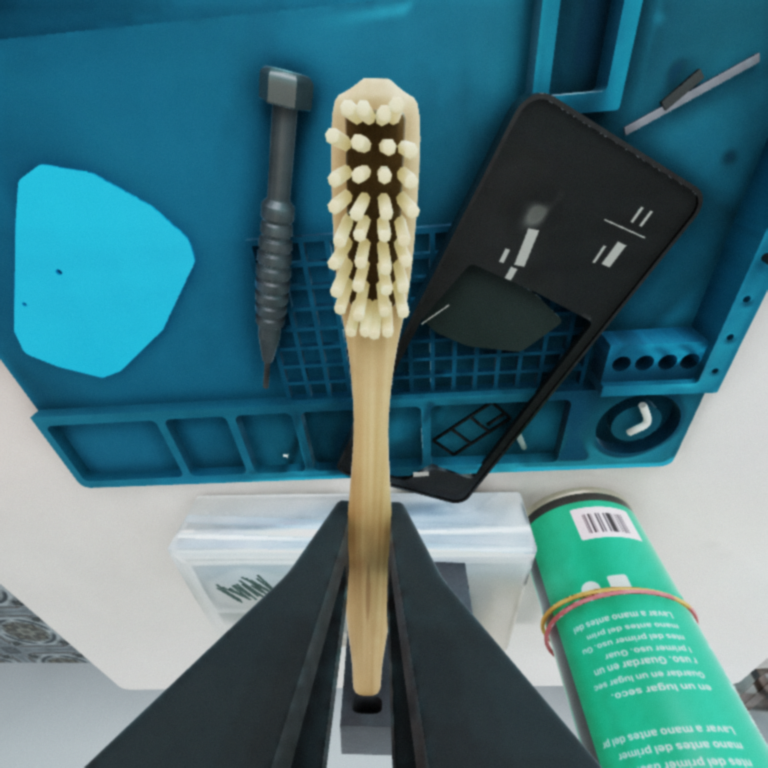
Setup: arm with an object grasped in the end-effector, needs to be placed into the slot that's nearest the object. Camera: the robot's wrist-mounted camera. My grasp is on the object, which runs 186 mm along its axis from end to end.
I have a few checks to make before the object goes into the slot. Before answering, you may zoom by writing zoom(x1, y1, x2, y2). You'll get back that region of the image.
zoom(300, 640, 400, 740)
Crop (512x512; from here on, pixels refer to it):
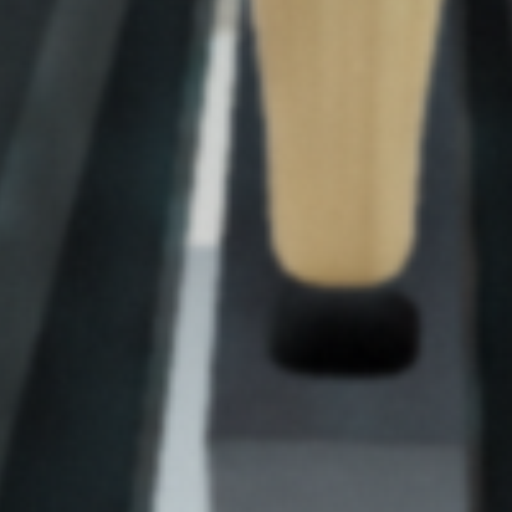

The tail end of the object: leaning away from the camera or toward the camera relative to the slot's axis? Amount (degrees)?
Away, 1 degree

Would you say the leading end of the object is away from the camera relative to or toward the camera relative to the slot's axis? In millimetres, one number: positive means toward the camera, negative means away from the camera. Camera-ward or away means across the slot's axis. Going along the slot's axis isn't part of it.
-2.2

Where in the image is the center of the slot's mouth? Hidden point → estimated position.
(343, 331)

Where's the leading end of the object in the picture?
(341, 266)

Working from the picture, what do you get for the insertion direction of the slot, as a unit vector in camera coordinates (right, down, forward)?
[-0.05, 0.81, 0.59]

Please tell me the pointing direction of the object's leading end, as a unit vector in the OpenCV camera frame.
[-0.03, 0.82, 0.58]

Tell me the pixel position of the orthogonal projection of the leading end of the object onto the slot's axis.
(345, 302)

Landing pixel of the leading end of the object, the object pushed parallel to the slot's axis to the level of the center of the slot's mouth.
(340, 295)
